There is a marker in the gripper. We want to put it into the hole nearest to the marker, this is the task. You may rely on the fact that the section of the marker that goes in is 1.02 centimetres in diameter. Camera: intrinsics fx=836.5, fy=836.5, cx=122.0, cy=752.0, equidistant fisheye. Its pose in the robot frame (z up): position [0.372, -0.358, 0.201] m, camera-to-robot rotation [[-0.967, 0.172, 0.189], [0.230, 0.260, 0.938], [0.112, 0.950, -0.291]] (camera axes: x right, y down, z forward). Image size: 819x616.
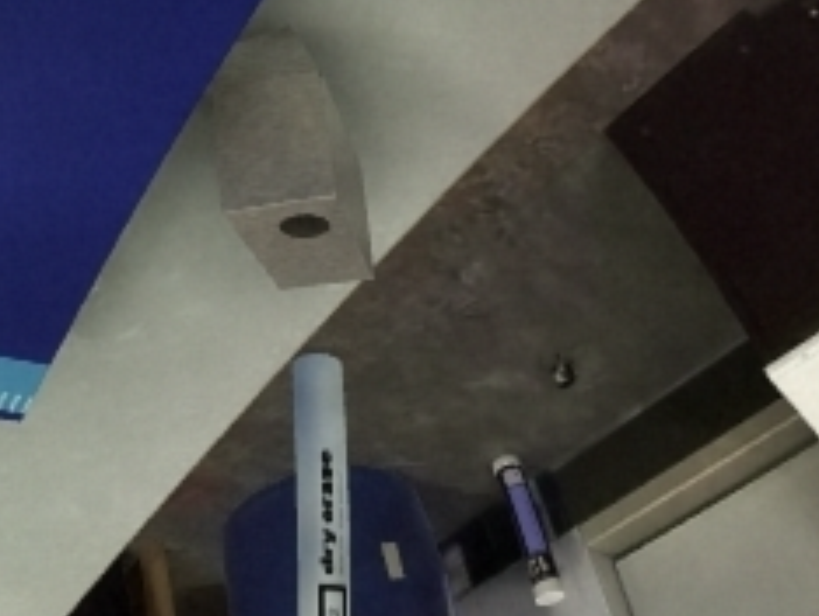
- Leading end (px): (316, 362)
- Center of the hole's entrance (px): (304, 226)
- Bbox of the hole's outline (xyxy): [279, 214, 330, 237]
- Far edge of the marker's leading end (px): (317, 371)
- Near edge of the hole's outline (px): (303, 214)
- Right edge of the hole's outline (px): (330, 225)
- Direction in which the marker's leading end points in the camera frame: [0.01, -1.00, -0.05]
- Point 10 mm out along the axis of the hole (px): (308, 265)
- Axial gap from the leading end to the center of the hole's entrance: 33.7 mm
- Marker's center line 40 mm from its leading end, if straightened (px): (325, 550)
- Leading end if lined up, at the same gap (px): (315, 364)
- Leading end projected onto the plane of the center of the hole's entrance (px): (306, 223)
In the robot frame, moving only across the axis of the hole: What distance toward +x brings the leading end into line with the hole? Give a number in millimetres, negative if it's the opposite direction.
0.2
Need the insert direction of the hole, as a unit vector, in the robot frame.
[-0.18, -0.38, -0.91]
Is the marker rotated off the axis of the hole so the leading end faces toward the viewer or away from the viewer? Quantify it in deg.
Away, 5 degrees
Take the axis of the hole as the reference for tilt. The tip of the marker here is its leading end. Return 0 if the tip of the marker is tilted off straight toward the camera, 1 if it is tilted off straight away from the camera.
1
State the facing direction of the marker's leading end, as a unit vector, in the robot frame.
[-0.19, -0.30, -0.93]
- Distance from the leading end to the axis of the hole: 1.7 mm
